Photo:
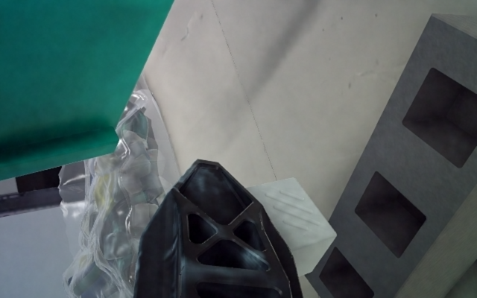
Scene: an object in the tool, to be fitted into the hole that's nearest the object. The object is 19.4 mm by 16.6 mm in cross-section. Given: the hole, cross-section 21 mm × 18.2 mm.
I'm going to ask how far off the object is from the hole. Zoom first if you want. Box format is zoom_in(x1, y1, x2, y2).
zoom_in(217, 38, 477, 298)
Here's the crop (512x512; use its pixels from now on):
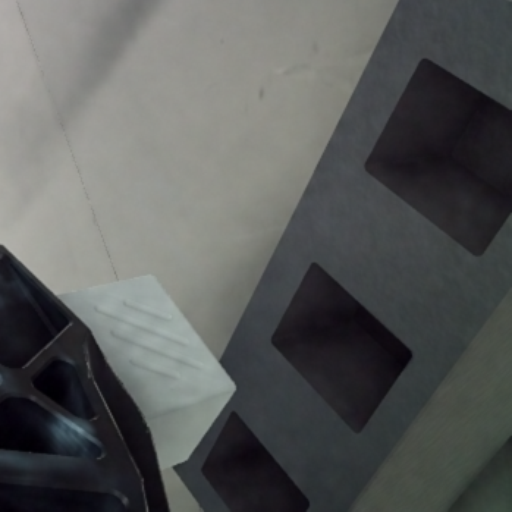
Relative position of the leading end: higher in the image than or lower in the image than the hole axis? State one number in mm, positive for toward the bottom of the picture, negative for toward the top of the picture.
-3.8
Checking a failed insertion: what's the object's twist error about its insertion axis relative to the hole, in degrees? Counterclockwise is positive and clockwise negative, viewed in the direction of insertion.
-6°
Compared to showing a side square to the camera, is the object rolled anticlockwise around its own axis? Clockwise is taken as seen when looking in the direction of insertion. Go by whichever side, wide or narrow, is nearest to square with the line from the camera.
Yes
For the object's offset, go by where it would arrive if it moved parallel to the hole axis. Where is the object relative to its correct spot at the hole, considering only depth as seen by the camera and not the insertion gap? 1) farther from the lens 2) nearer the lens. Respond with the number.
2
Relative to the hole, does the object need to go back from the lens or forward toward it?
Back from the lens, 3.4 mm.
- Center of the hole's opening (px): (335, 346)
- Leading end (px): (171, 366)
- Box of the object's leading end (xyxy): [113, 271, 240, 462]
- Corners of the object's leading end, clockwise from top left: (154, 271), (240, 387), (188, 462), (113, 349)
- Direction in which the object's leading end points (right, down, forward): [0.85, -0.13, 0.51]
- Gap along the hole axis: 33.9 mm
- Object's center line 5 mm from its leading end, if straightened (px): (141, 374)
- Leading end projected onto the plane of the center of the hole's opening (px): (342, 318)
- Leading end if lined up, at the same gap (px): (165, 398)
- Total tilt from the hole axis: 1°
